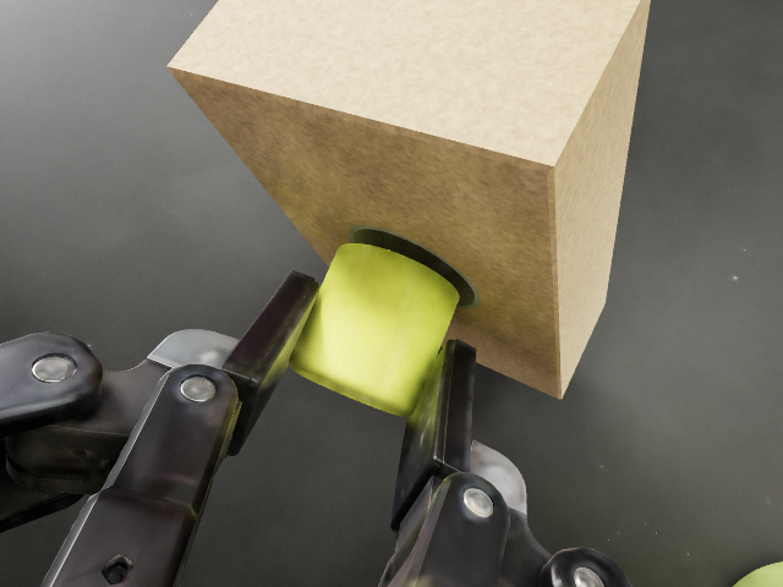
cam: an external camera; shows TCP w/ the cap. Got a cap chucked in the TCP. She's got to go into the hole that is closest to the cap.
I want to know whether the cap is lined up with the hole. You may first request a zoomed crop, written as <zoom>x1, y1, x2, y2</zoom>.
<zoom>270, 160, 510, 400</zoom>
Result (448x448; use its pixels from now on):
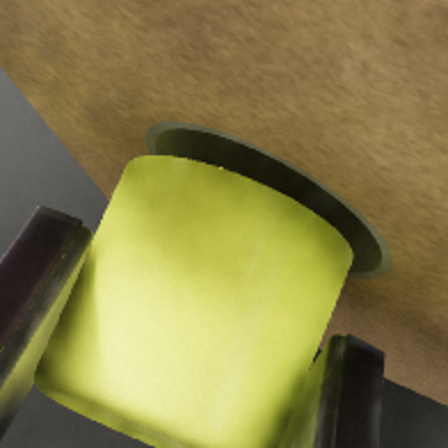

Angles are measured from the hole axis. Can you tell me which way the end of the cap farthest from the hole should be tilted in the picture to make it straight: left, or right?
Left

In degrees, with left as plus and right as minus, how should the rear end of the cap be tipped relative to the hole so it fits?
+7°

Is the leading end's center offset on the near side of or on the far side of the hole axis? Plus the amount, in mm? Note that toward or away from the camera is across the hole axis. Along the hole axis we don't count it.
Far side, 2 mm

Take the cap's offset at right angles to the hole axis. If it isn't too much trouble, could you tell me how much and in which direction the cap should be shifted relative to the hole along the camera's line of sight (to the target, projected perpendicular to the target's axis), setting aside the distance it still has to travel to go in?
2 mm toward the camera

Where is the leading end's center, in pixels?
(238,215)

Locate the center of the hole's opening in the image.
(265,204)

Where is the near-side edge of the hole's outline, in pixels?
(288,166)

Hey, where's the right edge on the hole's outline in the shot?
(376,268)

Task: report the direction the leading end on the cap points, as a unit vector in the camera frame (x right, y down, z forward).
[0.38, -0.89, 0.25]

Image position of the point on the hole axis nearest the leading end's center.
(257,220)

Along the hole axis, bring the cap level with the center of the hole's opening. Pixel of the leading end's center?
(246,200)
